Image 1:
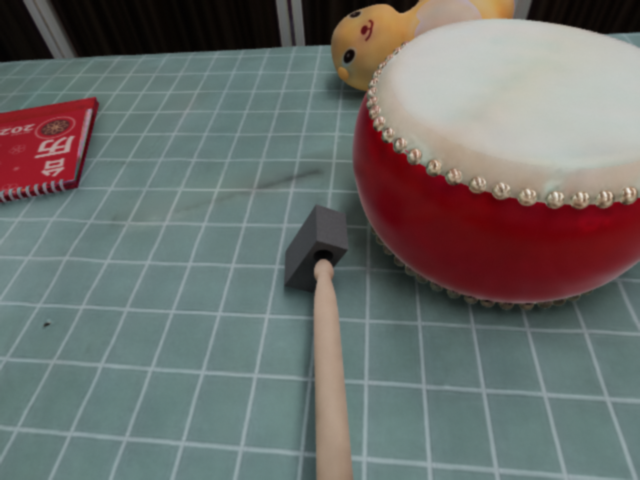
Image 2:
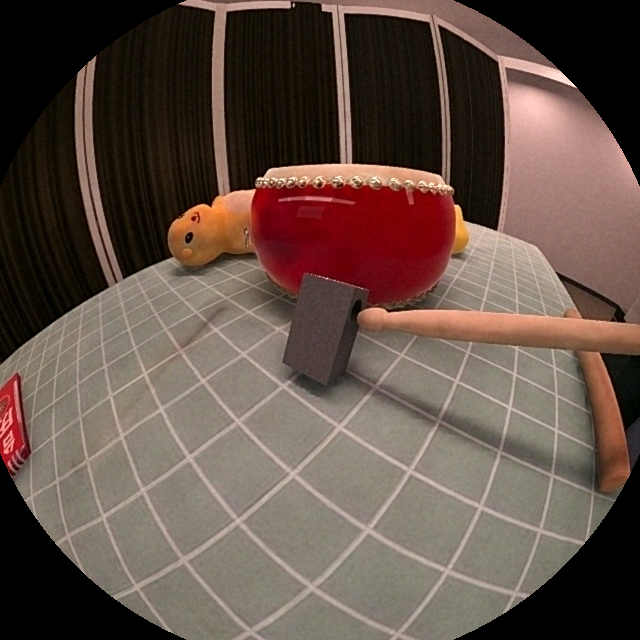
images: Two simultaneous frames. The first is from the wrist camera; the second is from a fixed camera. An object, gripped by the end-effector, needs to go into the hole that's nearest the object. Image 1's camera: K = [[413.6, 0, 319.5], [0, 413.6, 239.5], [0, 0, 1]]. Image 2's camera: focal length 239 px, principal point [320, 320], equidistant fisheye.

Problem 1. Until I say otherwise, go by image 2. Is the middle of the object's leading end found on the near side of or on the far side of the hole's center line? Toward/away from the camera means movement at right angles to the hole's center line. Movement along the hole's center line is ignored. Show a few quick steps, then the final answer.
Image 2: leading end at [358, 318], hole at [356, 310]
Image 1: leading end at [323, 262], hole at [323, 256]
Let g be the gap along the axis, d the offset away from image 2's camera, and s the offset downward in image 2
s ≈ 4.1 mm
In image 2 it looks 3.0 mm out along the axis: 0.93 g + 0.36 d - 0.01 s = 3.0
In image 1 it looks -0.1 mm across the axis (right is positive): 0.83 d - 0.56 s = -0.1
Solving: g = 2.2 mm, d = 2.6 mm
Answer: Far side

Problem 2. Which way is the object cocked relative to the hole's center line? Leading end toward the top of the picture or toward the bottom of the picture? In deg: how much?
Down, 14°

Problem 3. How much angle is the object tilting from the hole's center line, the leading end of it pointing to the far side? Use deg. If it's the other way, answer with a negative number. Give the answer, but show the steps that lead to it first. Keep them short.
If it were straight, the object would be seen about 70° from end-on
It's seen about 62° from end-on
Its rear end leans 70 - 62 = 8° to the near side, so its leading end points to the far side
Answer: 8
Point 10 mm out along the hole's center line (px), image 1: [323, 267]
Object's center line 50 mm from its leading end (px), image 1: [325, 309]
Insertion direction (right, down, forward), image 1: [-0.02, -0.76, 0.65]
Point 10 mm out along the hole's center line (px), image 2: [371, 315]
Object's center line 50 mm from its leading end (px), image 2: [440, 324]
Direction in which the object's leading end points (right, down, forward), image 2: [-0.80, -0.06, 0.60]
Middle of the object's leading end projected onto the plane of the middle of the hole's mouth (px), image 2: [355, 317]
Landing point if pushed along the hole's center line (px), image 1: [323, 260]
